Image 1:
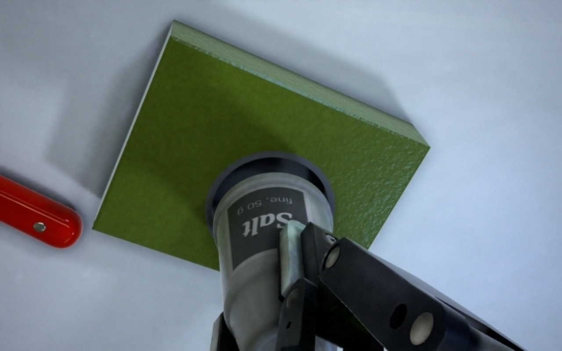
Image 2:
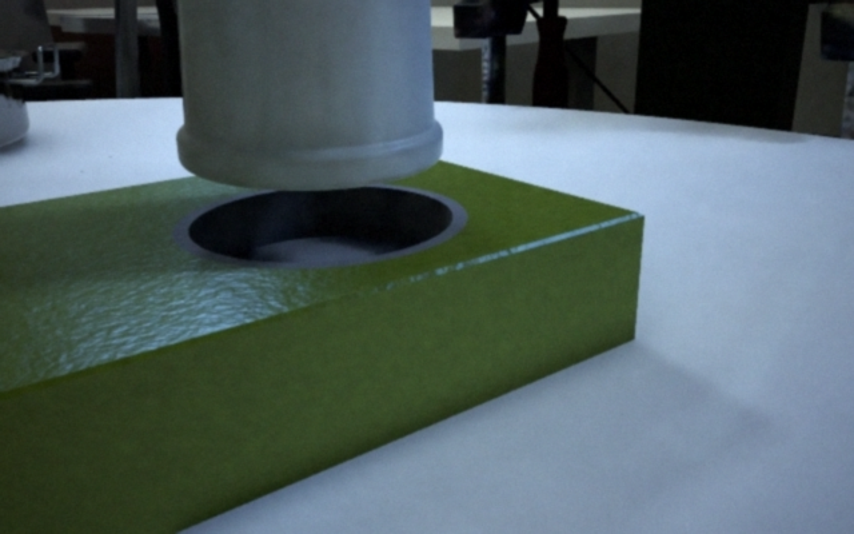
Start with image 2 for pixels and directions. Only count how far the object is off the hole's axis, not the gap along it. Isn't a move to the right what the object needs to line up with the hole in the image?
Yes
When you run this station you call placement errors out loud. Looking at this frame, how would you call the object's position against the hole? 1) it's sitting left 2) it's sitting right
1
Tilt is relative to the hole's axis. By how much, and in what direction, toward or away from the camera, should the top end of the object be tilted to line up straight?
2° away from the camera
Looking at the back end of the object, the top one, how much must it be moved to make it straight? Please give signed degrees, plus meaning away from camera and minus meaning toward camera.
+2°
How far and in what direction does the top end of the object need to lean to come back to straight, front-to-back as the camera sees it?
2° away from the camera
